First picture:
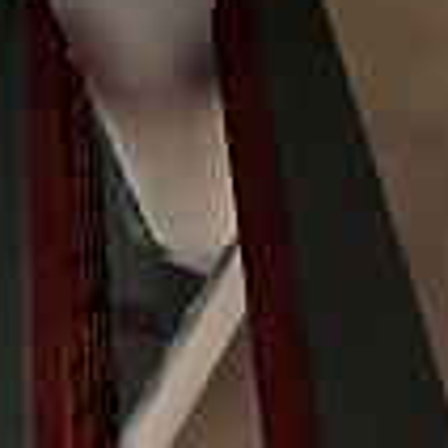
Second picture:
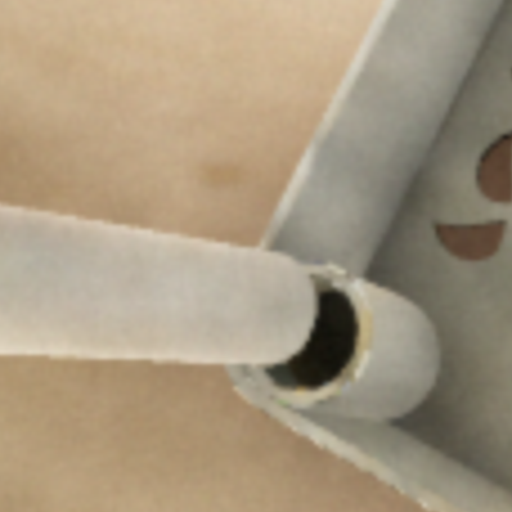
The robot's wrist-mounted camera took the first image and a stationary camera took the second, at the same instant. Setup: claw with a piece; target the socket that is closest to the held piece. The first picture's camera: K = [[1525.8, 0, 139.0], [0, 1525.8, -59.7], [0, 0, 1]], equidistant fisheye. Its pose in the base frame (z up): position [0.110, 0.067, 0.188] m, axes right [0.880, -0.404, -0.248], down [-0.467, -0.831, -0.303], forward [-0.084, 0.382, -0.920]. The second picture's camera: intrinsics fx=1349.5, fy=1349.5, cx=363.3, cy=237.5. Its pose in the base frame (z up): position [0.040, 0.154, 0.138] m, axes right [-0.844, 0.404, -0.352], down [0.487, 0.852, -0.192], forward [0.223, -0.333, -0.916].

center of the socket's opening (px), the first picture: [180, 194]
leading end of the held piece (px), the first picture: [194, 209]
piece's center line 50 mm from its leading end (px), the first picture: [162, 93]
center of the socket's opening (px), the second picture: [303, 333]
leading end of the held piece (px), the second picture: [270, 308]
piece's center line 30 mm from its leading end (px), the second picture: [84, 288]
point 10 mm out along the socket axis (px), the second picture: [265, 320]
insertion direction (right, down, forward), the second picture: [0.35, 0.19, 0.92]
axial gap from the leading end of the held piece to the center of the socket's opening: 3 mm
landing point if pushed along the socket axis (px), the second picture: [282, 312]
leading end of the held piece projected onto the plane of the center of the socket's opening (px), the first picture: [200, 212]
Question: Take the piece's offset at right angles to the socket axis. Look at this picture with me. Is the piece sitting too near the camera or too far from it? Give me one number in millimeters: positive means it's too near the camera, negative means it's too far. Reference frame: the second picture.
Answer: -3 mm
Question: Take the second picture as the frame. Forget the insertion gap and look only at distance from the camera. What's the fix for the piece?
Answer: Move it toward the camera.
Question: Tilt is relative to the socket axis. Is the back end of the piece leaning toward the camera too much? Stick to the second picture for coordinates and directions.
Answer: No
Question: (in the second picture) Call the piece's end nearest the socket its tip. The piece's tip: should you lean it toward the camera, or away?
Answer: away
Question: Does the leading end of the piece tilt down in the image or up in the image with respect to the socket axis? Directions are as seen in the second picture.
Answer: up
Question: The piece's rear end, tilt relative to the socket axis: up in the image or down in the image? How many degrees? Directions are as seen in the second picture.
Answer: down, 7°
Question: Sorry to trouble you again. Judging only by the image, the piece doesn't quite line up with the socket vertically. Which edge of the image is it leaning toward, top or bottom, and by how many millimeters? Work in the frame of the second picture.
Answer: Top, 1 mm
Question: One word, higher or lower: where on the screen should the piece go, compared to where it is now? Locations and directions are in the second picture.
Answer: lower
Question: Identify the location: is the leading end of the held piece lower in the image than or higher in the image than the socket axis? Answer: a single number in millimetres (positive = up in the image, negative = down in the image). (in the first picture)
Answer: -2
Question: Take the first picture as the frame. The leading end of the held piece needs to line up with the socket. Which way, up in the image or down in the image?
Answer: up
